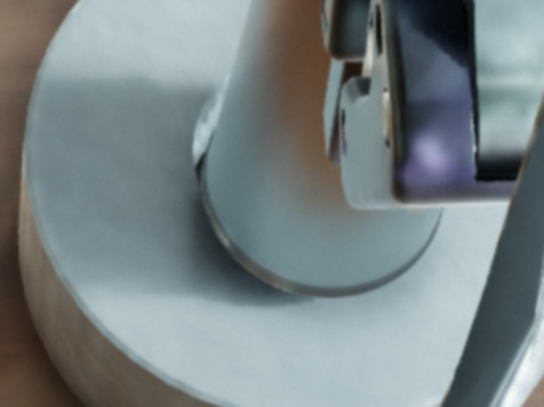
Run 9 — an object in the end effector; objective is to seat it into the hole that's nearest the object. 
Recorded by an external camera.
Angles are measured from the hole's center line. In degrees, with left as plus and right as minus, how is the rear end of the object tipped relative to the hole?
-3°

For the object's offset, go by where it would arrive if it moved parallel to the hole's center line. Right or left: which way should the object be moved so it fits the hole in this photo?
left

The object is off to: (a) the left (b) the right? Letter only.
b

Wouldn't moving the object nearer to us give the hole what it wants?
No
